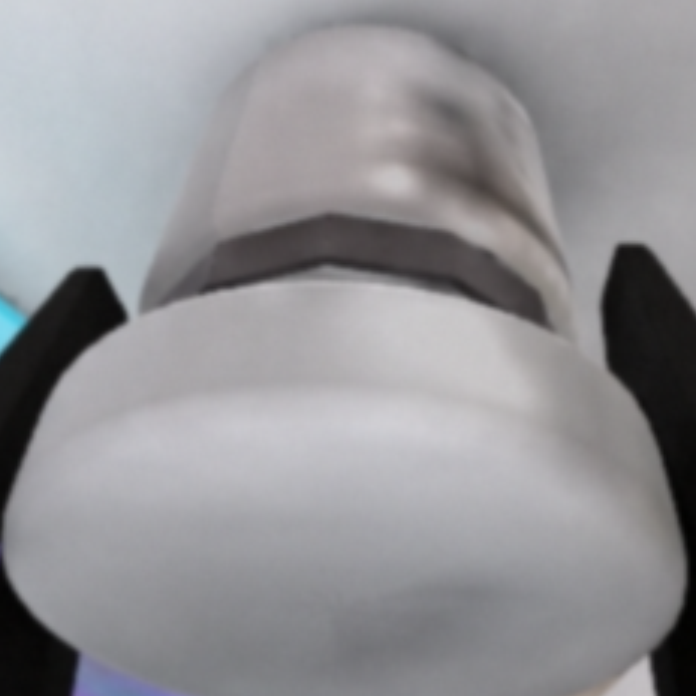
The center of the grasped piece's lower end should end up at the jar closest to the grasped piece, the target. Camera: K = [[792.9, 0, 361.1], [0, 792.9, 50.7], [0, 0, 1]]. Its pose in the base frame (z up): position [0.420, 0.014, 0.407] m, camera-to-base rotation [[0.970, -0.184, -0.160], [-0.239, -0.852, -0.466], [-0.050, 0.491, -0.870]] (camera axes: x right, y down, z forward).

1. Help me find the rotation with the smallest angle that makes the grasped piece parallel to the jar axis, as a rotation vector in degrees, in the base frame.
[-4, 1, 0]
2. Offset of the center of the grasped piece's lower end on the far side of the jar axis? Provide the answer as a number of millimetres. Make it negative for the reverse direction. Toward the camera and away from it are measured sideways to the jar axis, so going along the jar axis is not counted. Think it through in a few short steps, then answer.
Leading end at (346, 485), jar at (352, 421)
Gap along the axis ≈ 14.9 mm
Pushed straight on, it lands at (354, 361)
Its miss has a component of 59.5 px nearer to the camera
Scale that way ≈ 5.49 px/mm
Offset = 59.5 / 5.49 = 10.8 mm
Answer: -10.8
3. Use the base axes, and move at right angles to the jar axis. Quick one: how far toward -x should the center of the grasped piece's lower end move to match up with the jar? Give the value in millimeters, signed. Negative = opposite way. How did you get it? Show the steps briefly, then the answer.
Move to the right ≈ 0.2 mm, along [0.96, -0.29, 0.00]
Move further from the camera ≈ 10.8 mm, along [-0.29, -0.96, 0.00]
x: 0.2 × 0.96 + 10.8 × -0.29 = -2.9 mm
Answer: +2.9
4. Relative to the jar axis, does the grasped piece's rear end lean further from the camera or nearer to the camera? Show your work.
Leading end at (346, 485)
10 mm back along its center line: (339, 597)
If it were straight, that would be at (338, 593)
The difference has a component of 4.1 px further from the camera
At about 5.94 px/mm, that's 4.1 / 5.94 = 0.7 mm
Its rear end leans asin(0.7 / 10) = 4° that way, so its leading end points nearer to the camera
Answer: Further
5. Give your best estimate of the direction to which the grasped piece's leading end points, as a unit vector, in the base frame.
[0.01, 0.07, -1.00]
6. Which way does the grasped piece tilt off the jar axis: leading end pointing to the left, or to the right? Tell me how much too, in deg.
1 degree left
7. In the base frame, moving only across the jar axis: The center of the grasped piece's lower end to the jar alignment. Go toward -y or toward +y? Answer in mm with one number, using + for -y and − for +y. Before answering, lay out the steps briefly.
Move to the right ≈ 0.2 mm, along [0.96, -0.29, 0.00]
Move further from the camera ≈ 10.8 mm, along [-0.29, -0.96, 0.00]
y: 0.2 × -0.29 + 10.8 × -0.96 = -10.4 mm
Answer: +10.4
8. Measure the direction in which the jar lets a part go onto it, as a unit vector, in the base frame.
[0.00, 0.00, -1.00]
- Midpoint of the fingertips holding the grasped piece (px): (355, 281)
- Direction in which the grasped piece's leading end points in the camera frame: [0.04, -0.55, 0.83]
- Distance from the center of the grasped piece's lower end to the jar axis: 10.8 mm
